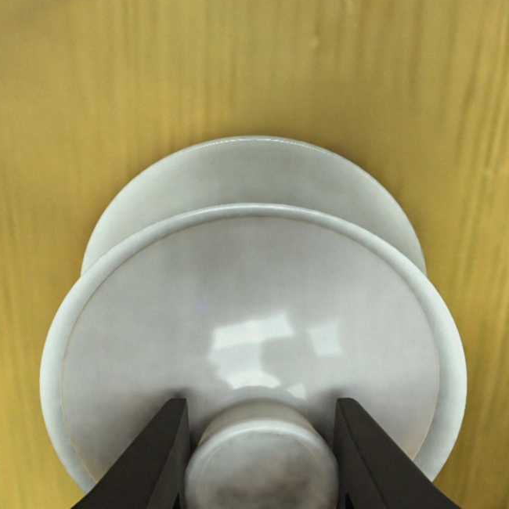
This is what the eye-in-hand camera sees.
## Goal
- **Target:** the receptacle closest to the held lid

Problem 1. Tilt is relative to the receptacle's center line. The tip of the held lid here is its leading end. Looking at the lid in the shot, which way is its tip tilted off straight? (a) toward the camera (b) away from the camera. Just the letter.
b
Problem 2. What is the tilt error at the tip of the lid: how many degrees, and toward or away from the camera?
2° away from the camera
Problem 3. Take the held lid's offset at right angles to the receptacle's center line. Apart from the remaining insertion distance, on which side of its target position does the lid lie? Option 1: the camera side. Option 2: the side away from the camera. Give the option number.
1
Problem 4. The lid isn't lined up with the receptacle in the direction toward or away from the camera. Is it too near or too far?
Too near
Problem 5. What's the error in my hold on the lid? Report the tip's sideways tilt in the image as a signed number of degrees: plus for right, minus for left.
-3°
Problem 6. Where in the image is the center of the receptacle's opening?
[252, 403]
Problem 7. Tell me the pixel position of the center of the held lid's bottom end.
[252, 390]
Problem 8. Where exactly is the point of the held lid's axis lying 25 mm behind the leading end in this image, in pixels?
[261, 476]
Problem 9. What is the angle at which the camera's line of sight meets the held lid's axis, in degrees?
33°
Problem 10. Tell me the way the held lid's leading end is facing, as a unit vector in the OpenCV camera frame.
[-0.06, -0.31, 0.95]
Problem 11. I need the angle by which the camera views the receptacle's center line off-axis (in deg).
36°
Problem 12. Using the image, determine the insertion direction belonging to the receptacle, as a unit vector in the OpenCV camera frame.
[-0.01, -0.34, 0.94]
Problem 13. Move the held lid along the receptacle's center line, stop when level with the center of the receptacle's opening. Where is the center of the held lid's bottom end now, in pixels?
[252, 381]
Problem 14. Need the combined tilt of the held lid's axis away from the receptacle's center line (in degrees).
4°
